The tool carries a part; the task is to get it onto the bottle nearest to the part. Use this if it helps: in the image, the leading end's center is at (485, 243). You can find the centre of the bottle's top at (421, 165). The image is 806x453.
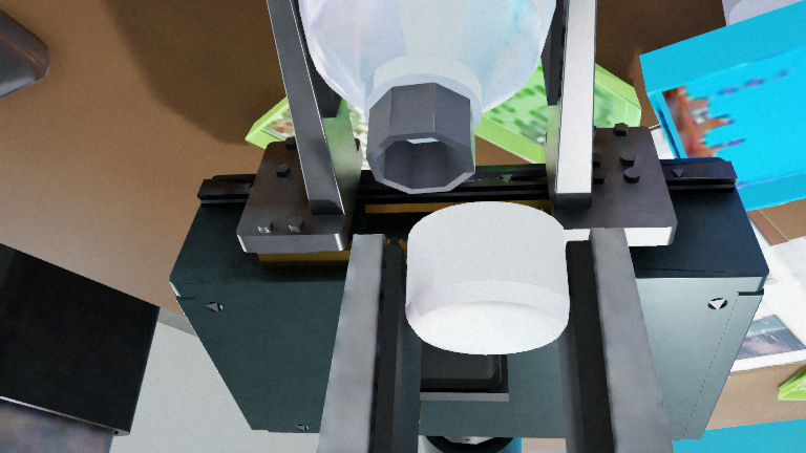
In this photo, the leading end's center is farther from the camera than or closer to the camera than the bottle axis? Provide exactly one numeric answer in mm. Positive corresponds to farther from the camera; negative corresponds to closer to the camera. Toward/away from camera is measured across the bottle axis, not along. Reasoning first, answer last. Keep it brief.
Leading end at (485, 243), bottle at (421, 165)
Gap along the axis ≈ 14.3 mm
Pushed straight on, it lands at (484, 159)
Its miss has a component of 5.5 px closer to the camera
Scale that way ≈ 3.78 px/mm
Offset = 5.5 / 3.78 = 1.5 mm
=> -1.5
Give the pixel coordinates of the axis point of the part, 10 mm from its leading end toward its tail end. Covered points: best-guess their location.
(487, 309)
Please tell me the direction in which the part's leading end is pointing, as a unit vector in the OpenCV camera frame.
[0.04, -0.87, 0.50]
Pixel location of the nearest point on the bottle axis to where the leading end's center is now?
(418, 247)
